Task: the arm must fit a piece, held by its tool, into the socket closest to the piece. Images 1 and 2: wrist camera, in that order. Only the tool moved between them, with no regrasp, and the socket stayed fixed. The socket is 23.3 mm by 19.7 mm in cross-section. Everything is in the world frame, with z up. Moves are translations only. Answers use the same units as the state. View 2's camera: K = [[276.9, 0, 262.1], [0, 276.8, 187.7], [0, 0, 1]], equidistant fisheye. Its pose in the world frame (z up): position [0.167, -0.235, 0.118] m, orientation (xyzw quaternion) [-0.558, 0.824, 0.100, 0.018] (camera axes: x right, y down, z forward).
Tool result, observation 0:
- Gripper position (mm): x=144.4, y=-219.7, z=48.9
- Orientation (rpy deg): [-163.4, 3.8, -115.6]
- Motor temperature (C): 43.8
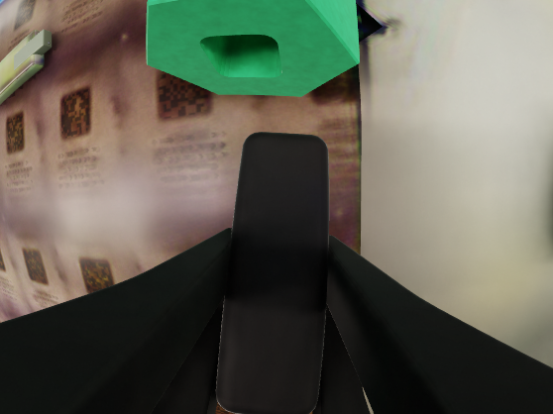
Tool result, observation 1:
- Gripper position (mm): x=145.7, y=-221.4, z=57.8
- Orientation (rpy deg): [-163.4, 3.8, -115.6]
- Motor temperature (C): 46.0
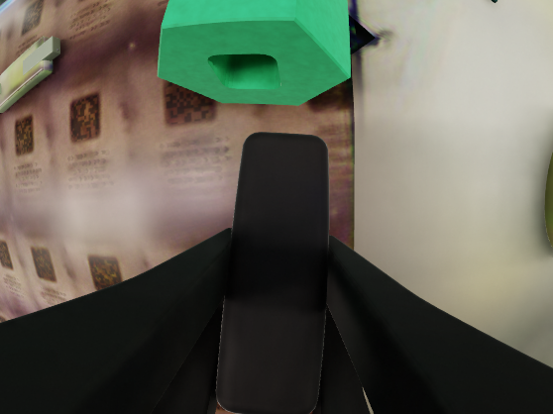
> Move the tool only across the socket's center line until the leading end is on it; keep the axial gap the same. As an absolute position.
x=150.2, y=-208.4, z=50.1
